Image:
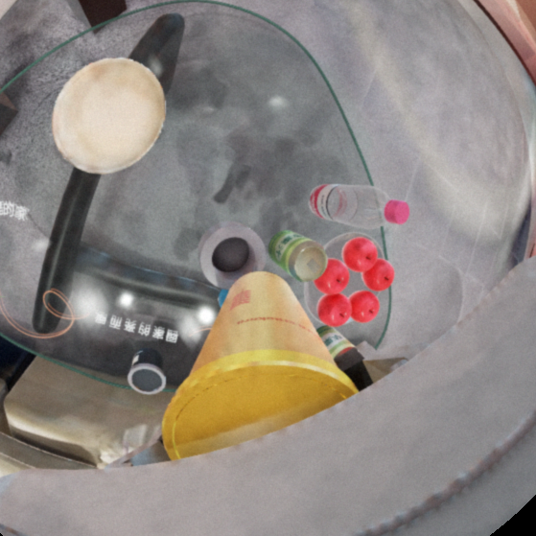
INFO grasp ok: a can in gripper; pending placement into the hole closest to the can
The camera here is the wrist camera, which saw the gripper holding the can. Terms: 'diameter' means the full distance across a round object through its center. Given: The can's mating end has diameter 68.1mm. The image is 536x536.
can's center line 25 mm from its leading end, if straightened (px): (268, 314)
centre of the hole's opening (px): (233, 258)
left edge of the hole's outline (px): (211, 260)
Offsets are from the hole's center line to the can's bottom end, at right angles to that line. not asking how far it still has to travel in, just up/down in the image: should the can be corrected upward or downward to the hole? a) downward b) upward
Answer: a
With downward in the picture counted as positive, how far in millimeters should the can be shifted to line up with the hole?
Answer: +3.9 mm
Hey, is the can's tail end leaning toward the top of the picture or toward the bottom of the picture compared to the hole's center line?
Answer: up
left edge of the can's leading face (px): (226, 305)
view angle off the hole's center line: 19°
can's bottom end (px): (260, 304)
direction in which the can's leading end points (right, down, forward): [0.04, 0.07, 1.00]
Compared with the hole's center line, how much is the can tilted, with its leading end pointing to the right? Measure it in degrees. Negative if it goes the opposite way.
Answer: 16
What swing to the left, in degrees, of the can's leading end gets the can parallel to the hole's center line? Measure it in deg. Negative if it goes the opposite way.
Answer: 16
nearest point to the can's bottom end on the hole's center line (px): (270, 306)
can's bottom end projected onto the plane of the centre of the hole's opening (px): (227, 256)
